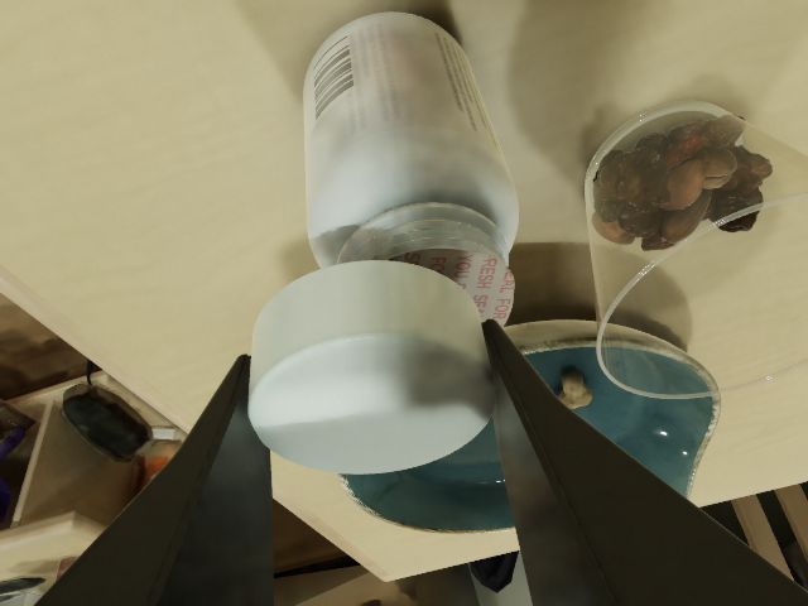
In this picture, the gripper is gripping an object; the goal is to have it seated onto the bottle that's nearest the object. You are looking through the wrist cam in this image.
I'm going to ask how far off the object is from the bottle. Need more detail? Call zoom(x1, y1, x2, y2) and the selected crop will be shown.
zoom(70, 106, 570, 606)
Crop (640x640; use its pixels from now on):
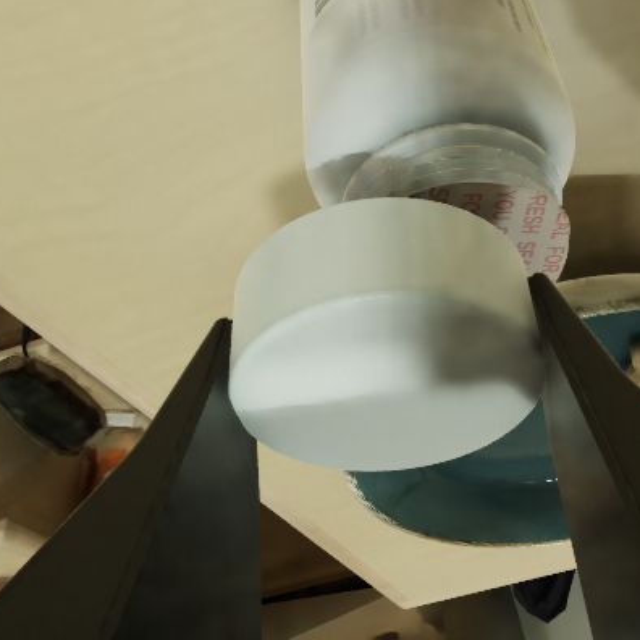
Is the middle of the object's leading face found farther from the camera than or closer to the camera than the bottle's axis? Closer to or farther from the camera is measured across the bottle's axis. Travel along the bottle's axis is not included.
Closer
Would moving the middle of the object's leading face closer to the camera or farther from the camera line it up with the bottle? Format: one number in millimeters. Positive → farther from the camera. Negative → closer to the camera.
5.7
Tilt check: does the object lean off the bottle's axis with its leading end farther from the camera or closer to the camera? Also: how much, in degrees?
Farther, 2°
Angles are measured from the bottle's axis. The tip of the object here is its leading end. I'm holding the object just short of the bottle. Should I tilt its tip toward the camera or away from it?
Toward the camera.
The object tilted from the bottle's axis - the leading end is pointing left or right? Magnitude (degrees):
Right, 1°
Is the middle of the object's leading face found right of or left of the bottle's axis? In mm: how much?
Left, 13.5 mm
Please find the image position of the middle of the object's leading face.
(383, 301)
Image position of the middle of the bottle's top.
(464, 265)
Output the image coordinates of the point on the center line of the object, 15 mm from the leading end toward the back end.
(389, 384)
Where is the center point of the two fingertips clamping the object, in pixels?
(392, 328)
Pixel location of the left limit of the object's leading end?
(239, 320)
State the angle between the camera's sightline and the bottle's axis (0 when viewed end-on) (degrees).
51°
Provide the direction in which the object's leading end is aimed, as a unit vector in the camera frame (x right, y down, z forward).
[-0.10, -0.73, 0.67]
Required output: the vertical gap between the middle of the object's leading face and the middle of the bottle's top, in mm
9.4 mm
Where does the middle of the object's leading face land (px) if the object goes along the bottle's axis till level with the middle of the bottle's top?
(378, 255)
